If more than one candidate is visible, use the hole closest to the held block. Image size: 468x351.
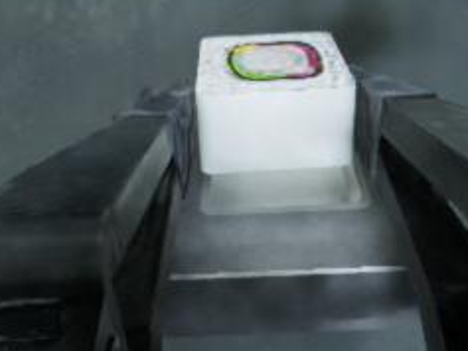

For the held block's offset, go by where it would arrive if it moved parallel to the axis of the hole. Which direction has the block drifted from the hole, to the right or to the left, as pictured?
It has drifted to the left.

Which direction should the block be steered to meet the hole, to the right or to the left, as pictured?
It should be steered to the right.

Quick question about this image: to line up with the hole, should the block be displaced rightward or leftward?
It should be displaced rightward.

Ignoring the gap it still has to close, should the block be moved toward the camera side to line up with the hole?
No

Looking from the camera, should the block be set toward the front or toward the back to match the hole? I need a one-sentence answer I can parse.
It should be set toward the back.

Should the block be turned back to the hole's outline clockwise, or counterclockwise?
clockwise
